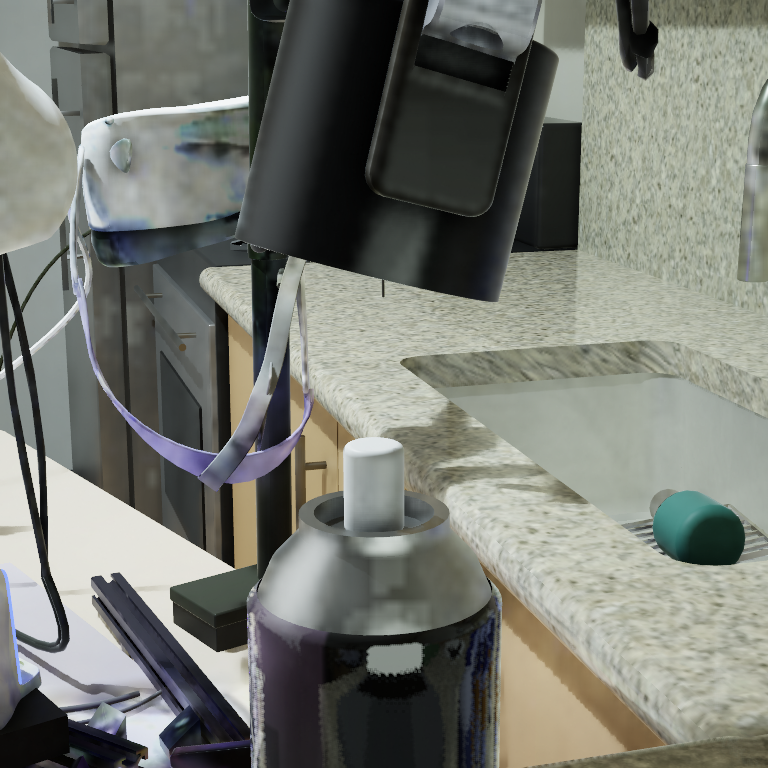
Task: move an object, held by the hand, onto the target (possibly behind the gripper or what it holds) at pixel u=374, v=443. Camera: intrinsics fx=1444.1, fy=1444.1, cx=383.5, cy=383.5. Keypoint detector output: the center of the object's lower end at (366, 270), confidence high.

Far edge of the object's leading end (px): (363, 263)
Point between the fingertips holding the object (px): (392, 213)
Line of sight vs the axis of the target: 74 deg
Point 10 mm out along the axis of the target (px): (374, 394)
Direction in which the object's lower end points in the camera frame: [-0.24, 0.96, 0.12]
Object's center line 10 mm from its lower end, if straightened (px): (366, 217)
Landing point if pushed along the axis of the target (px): (366, 445)
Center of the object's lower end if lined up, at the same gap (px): (374, 269)
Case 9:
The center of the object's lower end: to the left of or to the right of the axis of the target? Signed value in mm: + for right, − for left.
-1.4
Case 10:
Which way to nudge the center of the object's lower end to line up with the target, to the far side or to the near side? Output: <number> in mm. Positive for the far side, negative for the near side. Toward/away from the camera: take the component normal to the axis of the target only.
0.8
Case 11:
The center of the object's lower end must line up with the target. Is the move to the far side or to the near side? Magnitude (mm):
Far side, 0.8 mm
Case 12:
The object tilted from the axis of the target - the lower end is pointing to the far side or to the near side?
Near side
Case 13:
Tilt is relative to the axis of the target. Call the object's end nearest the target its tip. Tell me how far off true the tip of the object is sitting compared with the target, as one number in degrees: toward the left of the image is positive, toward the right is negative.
14°
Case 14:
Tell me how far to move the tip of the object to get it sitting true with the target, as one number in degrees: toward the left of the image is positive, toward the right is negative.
-14°
